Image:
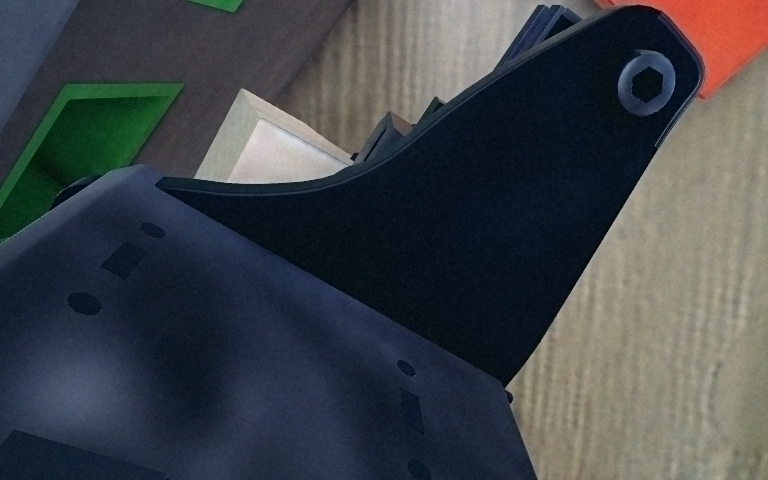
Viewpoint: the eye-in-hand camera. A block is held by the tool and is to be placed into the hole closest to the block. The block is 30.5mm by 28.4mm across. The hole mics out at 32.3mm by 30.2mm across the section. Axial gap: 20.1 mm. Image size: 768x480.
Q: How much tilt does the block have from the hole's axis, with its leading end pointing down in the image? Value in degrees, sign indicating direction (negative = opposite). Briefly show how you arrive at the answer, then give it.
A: Leading end at (210, 175)
10 mm back along its center line: (260, 198)
If it were straight, that would be at (252, 212)
The difference has a component of 16.8 px up in the image
At about 5.5 px/mm, that's 16.8 / 5.5 = 3.1 mm
Its rear end leans asin(3.1 / 10) = 18° that way, so its leading end points down in the image
Answer: 18
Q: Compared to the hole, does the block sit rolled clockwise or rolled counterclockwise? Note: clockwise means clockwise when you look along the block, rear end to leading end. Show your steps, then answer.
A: Across its leading end, its midline runs from (172, 247) to (250, 99)
Matched to the hole, that would run from (172, 241) to (251, 102)
So it's rolled about 9° clockwise
Answer: clockwise
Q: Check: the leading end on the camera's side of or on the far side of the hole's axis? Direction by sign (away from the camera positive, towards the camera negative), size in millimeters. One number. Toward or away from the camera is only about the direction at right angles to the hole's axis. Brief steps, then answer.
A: Leading end at (210, 175), hole at (81, 164)
Gap along the axis ≈ 20.1 mm
Pushed straight in, it lands at (124, 100)
Its miss has a component of 16.0 px towards the camera
Scale that way ≈ 2.36 px/mm
Offset = 16.0 / 2.36 = 6.8 mm
Answer: -6.8
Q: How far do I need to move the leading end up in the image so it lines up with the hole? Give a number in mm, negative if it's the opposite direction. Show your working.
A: Leading end at (210, 175), hole at (81, 164)
Gap along the axis ≈ 20.1 mm
Pushed straight in, it lands at (124, 100)
Its miss has a component of 77.1 px up in the image
Scale that way ≈ 5.64 px/mm
Offset = 77.1 / 5.64 = 13.7 mm
Answer: -13.7
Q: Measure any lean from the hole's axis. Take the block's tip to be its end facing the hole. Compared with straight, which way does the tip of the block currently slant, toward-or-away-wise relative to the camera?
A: Toward the camera
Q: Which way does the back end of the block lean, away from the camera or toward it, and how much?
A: Away from the camera, 24 degrees.
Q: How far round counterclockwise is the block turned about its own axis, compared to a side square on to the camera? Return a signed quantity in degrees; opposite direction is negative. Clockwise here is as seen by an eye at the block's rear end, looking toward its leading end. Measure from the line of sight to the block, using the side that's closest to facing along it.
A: 13
